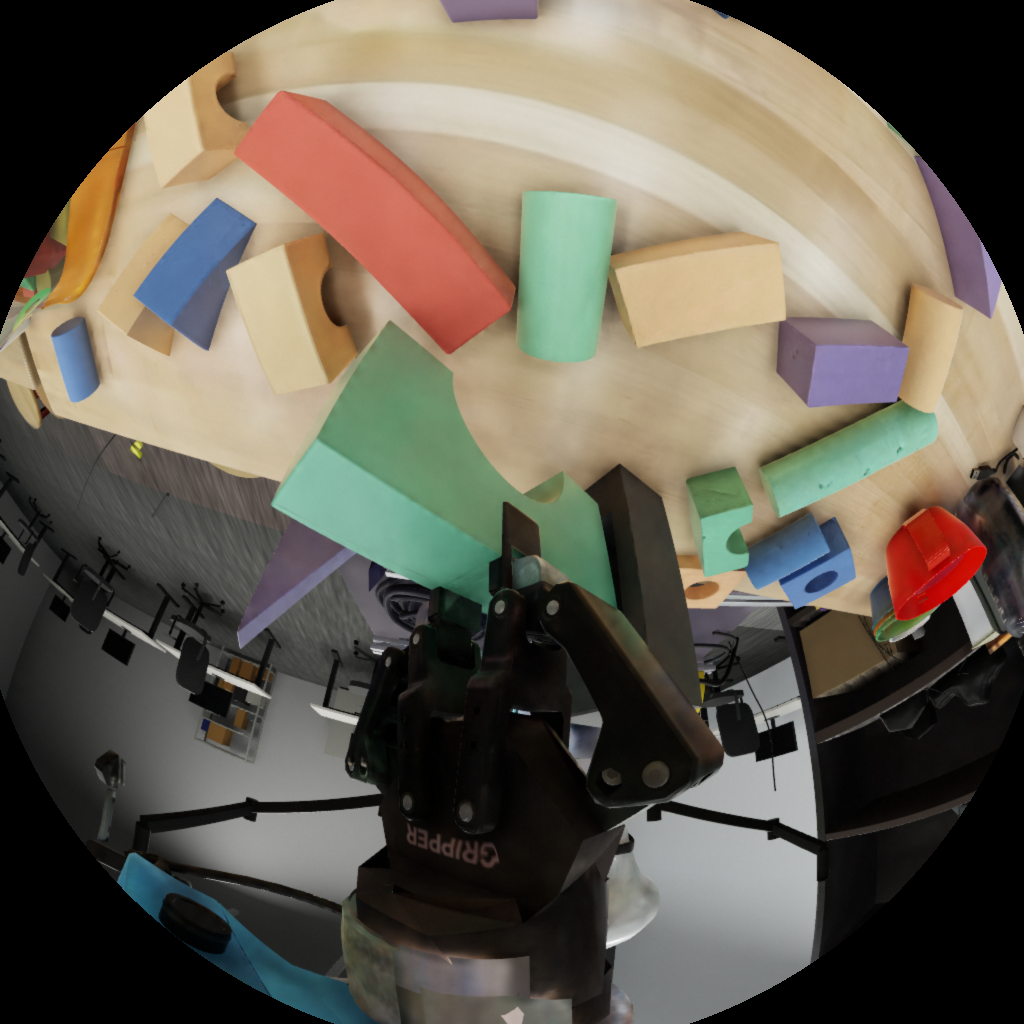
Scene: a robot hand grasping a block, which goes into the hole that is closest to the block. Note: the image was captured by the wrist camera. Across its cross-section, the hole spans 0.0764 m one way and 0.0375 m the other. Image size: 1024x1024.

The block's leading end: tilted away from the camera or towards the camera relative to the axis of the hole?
away
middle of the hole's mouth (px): (592, 577)
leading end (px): (580, 570)
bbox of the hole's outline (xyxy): [569, 511, 624, 649]
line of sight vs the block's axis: 40 degrees
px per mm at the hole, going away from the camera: 1.1
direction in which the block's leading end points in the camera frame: [0.66, 0.47, 0.59]
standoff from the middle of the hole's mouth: 10.0 mm
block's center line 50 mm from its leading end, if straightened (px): (507, 531)
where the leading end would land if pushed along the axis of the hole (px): (593, 576)
